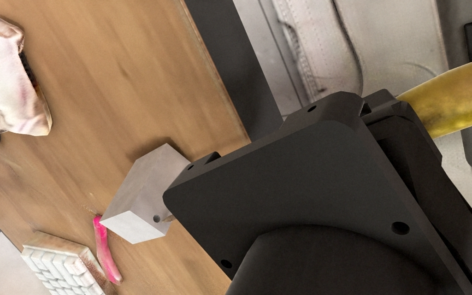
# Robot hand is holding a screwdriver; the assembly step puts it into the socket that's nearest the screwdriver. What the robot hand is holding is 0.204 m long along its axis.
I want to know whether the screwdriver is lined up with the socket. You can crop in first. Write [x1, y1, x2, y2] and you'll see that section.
[130, 160, 230, 260]
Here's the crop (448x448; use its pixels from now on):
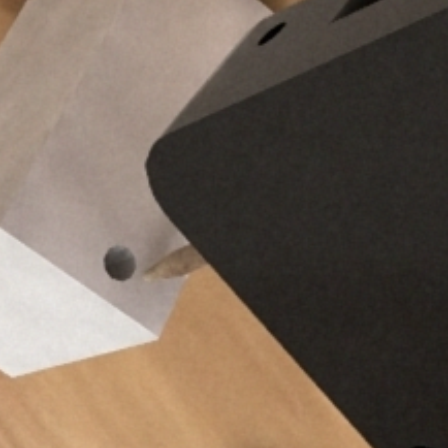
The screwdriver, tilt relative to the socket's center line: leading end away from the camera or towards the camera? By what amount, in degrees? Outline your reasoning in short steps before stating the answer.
If it were straight, the screwdriver would be seen about 33° from end-on
It's seen about 41° from end-on
Its tail end leans 41 - 33 = 8° away from the camera, so its leading end points towards the camera
Final answer: towards, 8°
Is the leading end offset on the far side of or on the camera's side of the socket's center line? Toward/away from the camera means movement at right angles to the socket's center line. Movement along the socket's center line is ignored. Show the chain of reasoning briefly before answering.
Leading end at [147, 276], socket at [119, 263]
Gap along the axis ≈ 0.2 mm
Pushed straight in, it lands at [146, 276]
Its miss has a component of 22.0 px away from the camera
Scale that way ≈ 5.75 px/mm
Offset = 22.0 / 5.75 = 3.8 mm
Final answer: far side
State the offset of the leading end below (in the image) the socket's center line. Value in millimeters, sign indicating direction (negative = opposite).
3.1
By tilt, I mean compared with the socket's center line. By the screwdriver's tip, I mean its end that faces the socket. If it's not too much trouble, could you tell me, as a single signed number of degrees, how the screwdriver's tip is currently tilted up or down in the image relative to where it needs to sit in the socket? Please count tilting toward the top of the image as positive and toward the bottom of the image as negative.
-4°
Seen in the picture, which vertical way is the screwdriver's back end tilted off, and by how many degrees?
Up, 4°
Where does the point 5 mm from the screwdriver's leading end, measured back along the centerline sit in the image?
[168, 267]
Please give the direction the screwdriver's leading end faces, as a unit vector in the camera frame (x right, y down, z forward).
[-0.73, 0.37, 0.57]
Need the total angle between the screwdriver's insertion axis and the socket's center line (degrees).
9°
